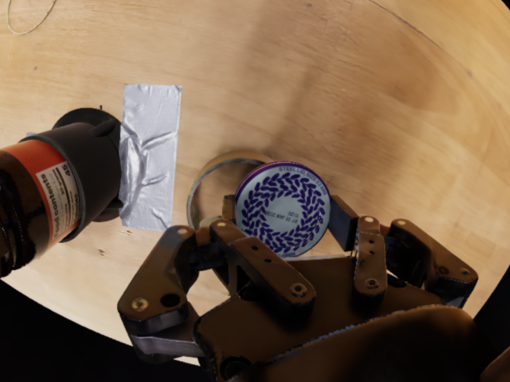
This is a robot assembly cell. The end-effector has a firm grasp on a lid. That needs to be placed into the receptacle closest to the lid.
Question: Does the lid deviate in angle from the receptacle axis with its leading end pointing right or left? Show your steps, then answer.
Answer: Leading end at [281, 210]
10 mm back along its center line: [284, 215]
If it were straight, that would be at [284, 216]
The difference has a component of 0.9 px right
At about 1.59 px/mm, that's 0.9 / 1.59 = 0.6 mm
Its tail end leans asin(0.6 / 10) = 3° that way, so its leading end points left
So: left

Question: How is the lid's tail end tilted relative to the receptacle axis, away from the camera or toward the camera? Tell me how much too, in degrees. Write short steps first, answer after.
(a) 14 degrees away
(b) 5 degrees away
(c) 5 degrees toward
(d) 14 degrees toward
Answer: Leading end at [281, 210]
10 mm back along its center line: [284, 215]
If it were straight, that would be at [284, 216]
The difference has a component of 1.1 px toward the camera
At about 1.44 px/mm, that's 1.1 / 1.44 = 0.8 mm
Its tail end leans asin(0.8 / 10) = 5° that way, so its leading end points away from the camera
So: c

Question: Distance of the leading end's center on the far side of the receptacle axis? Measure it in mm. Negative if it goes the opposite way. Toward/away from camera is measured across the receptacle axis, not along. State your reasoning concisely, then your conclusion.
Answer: Leading end at [281, 210], receptacle at [241, 214]
Gap along the axis ≈ 18.3 mm
Pushed straight in, it lands at [278, 200]
Its miss has a component of 7.0 px toward the camera
Scale that way ≈ 1.26 px/mm
Offset = 7.0 / 1.26 = 5.6 mm
So: -5.6

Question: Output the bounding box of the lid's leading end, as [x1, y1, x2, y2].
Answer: [231, 160, 328, 254]

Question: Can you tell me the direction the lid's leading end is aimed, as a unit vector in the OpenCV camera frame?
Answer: [-0.02, -0.24, 0.97]

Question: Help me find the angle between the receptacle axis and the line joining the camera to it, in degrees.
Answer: 24 degrees

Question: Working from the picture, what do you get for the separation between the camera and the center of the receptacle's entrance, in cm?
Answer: 18.9 cm

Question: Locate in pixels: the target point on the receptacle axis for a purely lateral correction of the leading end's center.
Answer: [241, 225]

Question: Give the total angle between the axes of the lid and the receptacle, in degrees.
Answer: 5 degrees
